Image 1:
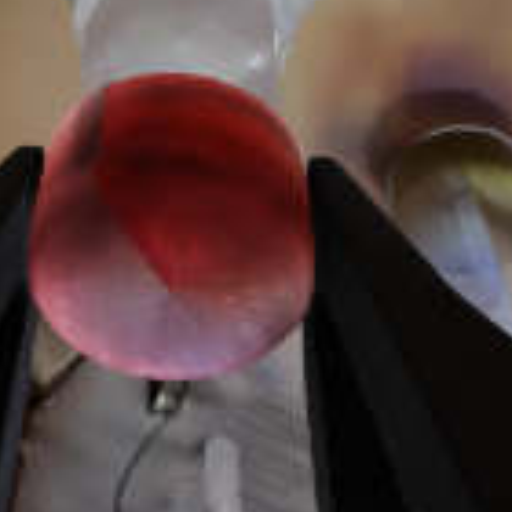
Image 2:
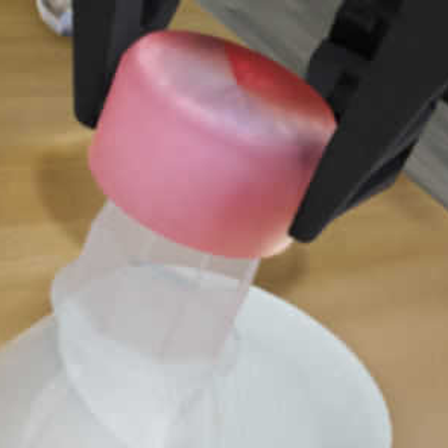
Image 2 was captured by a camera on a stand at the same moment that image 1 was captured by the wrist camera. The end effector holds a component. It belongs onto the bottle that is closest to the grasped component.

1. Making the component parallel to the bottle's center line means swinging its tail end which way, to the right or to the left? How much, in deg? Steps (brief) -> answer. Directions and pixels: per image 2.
Leading end at (193, 188)
10 mm back along its center line: (219, 129)
If it were straight, that would be at (218, 128)
The difference has a component of 1.4 px to the right
At about 7.22 px/mm, that's 1.4 / 7.22 = 0.2 mm
Its tail end leans asin(0.2 / 10) = 1° that way, so its leading end points to the left
Answer: Left, 1 degree
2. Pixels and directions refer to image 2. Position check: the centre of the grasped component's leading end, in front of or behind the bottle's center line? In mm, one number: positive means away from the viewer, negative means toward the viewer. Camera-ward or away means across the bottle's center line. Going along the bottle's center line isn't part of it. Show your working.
Image 2: leading end at (193, 188), bottle at (177, 240)
Image 1: leading end at (175, 180), bottle at (179, 91)
Let g be the gap along the axis, d the offset away from image 2's camera, and s the offset to the right in image 2
s ≈ -0.8 mm
In image 2 it looks 7.8 mm out along the axis: 0.87 g + 0.5 d = 7.8
In image 1 it looks 10.8 mm out along the axis: 0.61 g - 0.78 d - 0.16 s = 10.8
Solving: g = 11.6 mm, d = -4.6 mm
Answer: -4.6
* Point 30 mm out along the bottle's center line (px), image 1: (169, 268)
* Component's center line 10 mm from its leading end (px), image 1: (173, 240)
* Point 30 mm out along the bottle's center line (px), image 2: (250, 67)
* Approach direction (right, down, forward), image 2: [-0.34, 0.78, 0.52]
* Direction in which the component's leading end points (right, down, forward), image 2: [-0.35, 0.78, 0.52]
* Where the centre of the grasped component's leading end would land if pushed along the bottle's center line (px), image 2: (166, 253)
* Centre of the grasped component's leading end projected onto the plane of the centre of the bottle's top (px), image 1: (178, 119)
